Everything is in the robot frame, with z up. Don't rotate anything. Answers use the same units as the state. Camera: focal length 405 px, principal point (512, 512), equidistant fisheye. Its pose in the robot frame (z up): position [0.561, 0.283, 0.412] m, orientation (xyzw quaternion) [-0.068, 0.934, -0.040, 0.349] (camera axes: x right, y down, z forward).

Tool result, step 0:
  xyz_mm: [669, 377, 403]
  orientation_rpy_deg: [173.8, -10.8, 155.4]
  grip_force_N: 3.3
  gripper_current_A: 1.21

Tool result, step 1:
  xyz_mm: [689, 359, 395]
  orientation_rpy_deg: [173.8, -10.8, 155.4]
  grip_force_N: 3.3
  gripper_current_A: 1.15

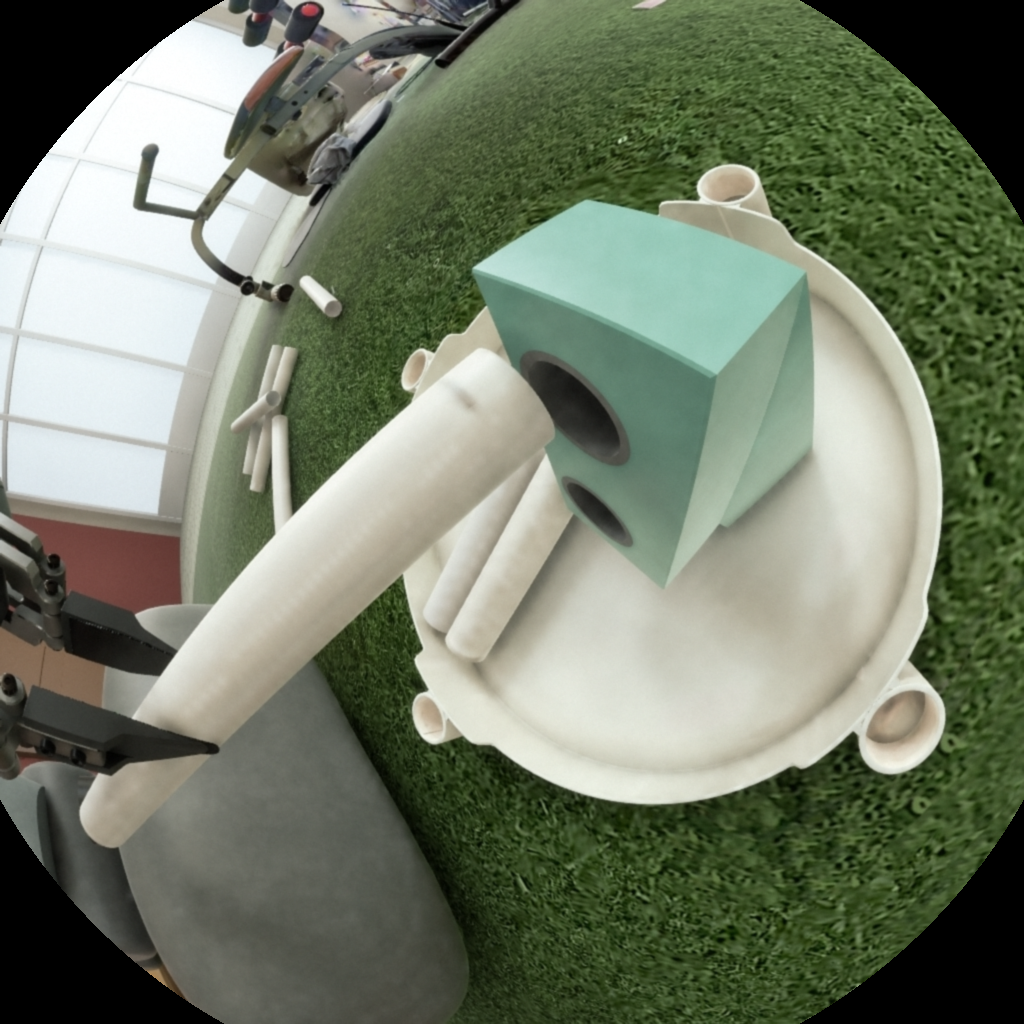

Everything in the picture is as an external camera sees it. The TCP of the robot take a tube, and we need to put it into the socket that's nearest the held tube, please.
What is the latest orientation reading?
[173.8, -10.8, 155.4]

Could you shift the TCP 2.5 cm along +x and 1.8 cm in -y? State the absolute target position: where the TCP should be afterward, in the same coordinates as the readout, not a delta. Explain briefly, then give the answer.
Now at [689, 359, 395]
Move by [25, -18, 0]
x: 689 + 25 = 714
y: 359 - 18 = 341
z: 395 + 0 = 395
So: [714, 341, 395]
